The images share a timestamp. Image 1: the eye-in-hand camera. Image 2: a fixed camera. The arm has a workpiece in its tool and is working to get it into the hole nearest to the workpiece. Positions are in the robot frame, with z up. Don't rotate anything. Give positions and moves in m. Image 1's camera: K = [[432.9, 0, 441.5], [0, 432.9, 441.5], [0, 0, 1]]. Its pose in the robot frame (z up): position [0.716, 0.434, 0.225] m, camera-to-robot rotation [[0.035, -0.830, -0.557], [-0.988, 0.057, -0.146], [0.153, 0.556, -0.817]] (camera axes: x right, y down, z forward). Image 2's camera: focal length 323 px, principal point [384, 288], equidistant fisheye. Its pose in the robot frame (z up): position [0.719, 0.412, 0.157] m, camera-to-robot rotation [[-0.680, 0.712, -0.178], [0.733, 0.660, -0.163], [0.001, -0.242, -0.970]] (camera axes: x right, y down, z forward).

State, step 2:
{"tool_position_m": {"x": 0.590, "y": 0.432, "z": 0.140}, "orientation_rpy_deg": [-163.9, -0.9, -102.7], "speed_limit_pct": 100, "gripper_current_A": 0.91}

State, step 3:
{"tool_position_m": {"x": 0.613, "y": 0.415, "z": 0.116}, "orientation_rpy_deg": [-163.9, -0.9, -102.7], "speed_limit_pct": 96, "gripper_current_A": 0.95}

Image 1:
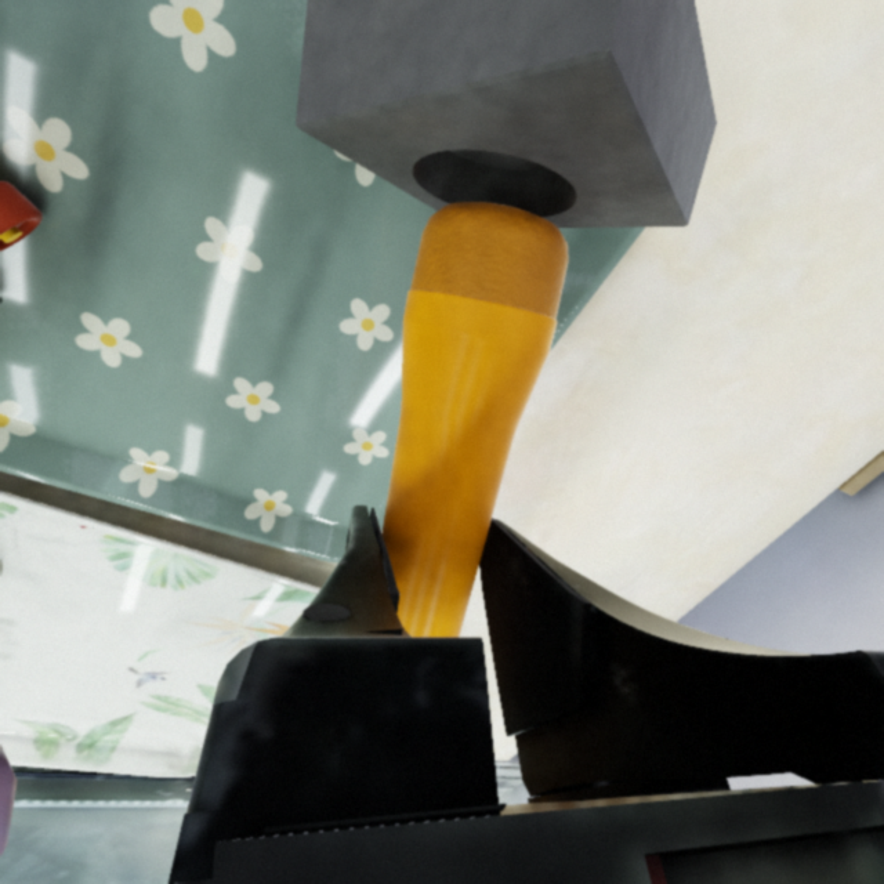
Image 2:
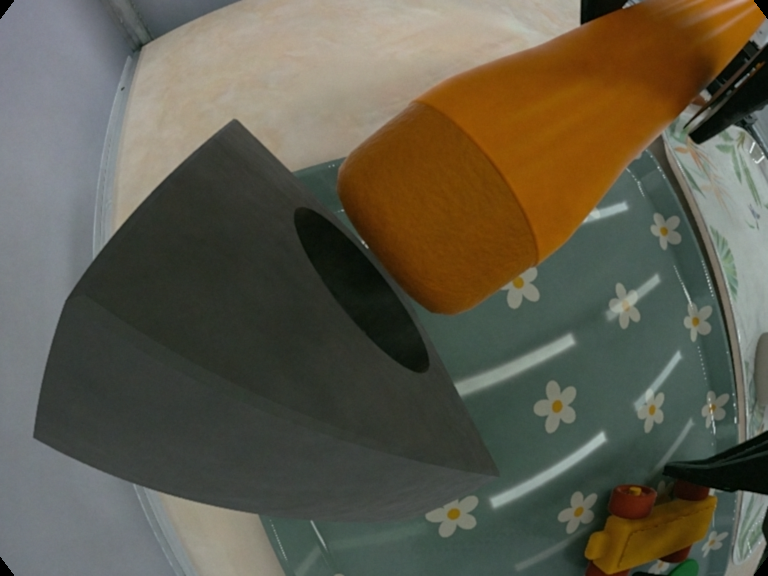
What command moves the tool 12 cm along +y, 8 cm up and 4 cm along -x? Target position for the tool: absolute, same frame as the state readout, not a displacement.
{"x": 0.573, "y": 0.535, "z": 0.196}
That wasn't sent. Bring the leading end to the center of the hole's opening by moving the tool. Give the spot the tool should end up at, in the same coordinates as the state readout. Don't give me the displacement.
{"x": 0.619, "y": 0.417, "z": 0.113}
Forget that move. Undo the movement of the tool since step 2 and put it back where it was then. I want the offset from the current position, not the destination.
{"x": -0.023, "y": 0.017, "z": 0.024}
